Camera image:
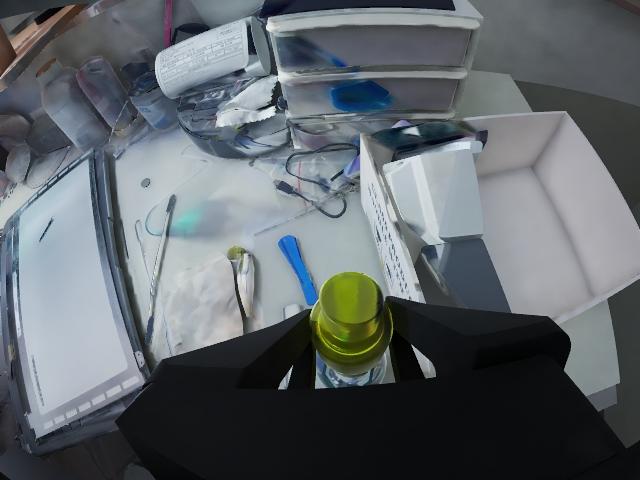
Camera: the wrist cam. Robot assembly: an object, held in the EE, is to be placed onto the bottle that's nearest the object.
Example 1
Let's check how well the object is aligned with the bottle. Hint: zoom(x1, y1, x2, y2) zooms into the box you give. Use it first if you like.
zoom(290, 260, 440, 410)
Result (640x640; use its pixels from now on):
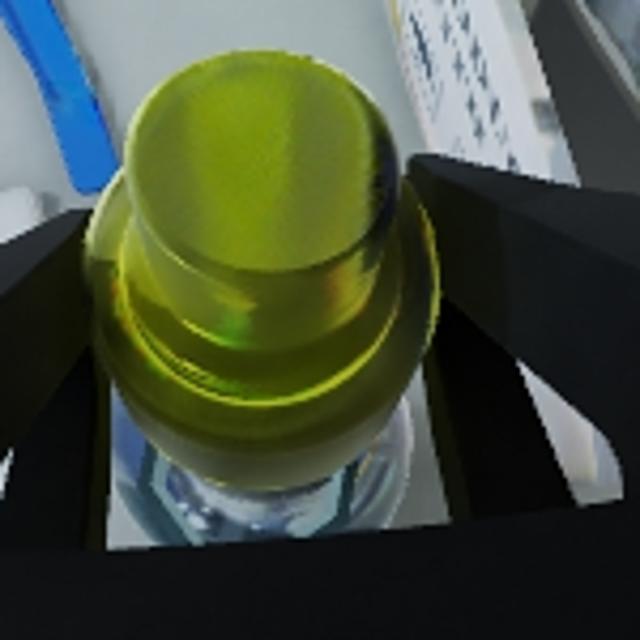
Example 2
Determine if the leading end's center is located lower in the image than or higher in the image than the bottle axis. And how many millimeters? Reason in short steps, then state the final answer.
Leading end at (258, 342), bottle at (251, 464)
Gap along the axis ≈ 14.6 mm
Pushed straight on, it lands at (258, 358)
Its miss has a component of 106.2 px toward the top of the picture
Scale that way ≈ 9.43 px/mm
Offset = 106.2 / 9.43 = 11.3 mm
Final answer: 11.3 mm higher
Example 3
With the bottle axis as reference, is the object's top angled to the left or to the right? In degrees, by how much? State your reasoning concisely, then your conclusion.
Leading end at (258, 342)
30 mm back along its center line: (261, 251)
If it were straight, that would be at (259, 293)
The difference has a component of 2.9 px to the right
At about 13.76 px/mm, that's 2.9 / 13.76 = 0.2 mm
Its top leans asin(0.2 / 30) = 0° that way
Final answer: 0°
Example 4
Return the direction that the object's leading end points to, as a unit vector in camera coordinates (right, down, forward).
[0.08, 0.52, 0.85]
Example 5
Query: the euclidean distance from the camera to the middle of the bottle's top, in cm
14.2 cm
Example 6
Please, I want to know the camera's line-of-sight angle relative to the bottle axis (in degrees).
2
